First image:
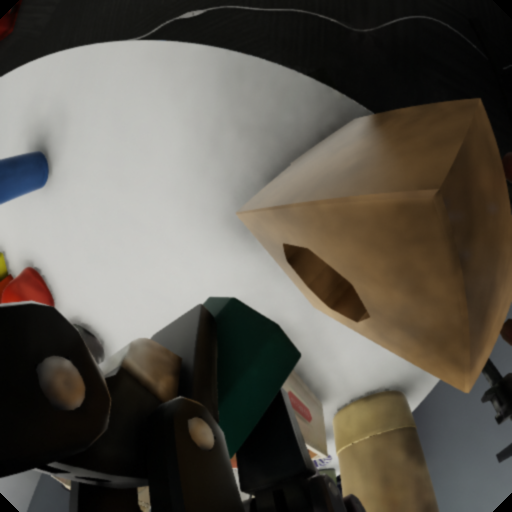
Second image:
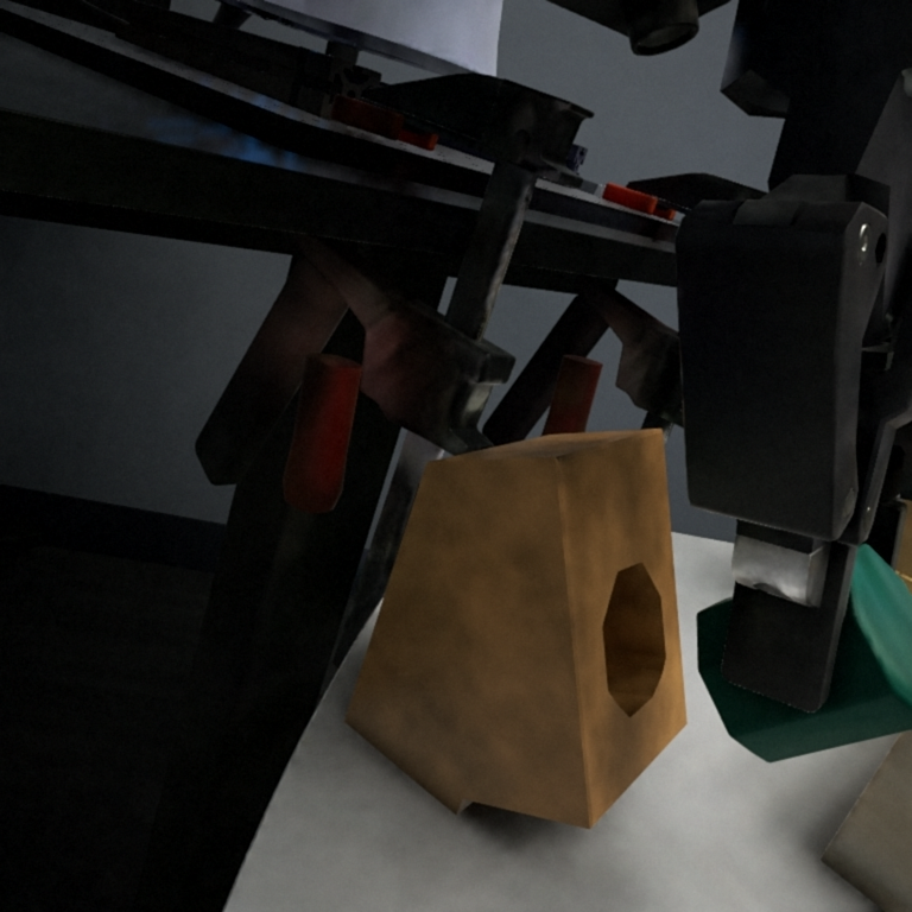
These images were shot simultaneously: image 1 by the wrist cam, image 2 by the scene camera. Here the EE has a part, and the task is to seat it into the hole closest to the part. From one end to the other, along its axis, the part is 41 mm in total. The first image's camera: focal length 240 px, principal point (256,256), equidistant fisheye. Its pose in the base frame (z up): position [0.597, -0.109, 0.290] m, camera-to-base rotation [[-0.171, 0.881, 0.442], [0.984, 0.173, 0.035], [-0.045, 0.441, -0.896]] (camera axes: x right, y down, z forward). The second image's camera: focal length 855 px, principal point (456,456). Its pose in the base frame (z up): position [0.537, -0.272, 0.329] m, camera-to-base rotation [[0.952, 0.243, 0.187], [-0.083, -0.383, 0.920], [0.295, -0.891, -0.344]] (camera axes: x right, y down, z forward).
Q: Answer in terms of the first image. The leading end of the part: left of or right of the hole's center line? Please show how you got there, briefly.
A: Leading end at (255,332), hole at (324,286)
Gap along the axis ≈ 28.9 mm
Pushed straight in, it lands at (310,277)
Its miss has a component of 17.4 px left
Scale that way ≈ 2.7 px/mm
Offset = 17.4 / 2.7 = 6.4 mm
Answer: left
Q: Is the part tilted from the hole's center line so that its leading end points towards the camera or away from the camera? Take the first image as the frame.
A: away
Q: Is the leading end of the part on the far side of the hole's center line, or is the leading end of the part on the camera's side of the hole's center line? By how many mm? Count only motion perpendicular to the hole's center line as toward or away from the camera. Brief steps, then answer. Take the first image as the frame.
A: The first image: leading end at (255,332), hole at (324,286)
The second image: leading end at (742,678), hole at (637,637)
Let g be the gap along the axis, d the offset away from the first image's camera, and s the offset to the right in the first image
s ≈ -6.4 mm
In the first image it looks 28.9 mm out along the axis: 0.97 g + 0.26 d + 0.01 s = 28.9
In the second image it looks 7.6 mm across the axis (down is positive): 0.6 d - 0.8 s = 7.6
Solving: g = 28.8 mm, d = 4.1 mm
Answer: 4.1 mm to the far side
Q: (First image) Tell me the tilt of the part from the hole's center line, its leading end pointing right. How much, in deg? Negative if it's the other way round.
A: -9
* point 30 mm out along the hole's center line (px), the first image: (265,348)
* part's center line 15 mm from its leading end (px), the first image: (230,364)
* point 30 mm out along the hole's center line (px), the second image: (748,647)
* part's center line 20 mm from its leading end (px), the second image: (815,655)
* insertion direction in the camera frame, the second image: [-0.81, 0.04, 0.58]
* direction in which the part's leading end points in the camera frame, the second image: [-0.66, 0.43, 0.62]
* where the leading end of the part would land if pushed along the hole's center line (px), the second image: (634,665)
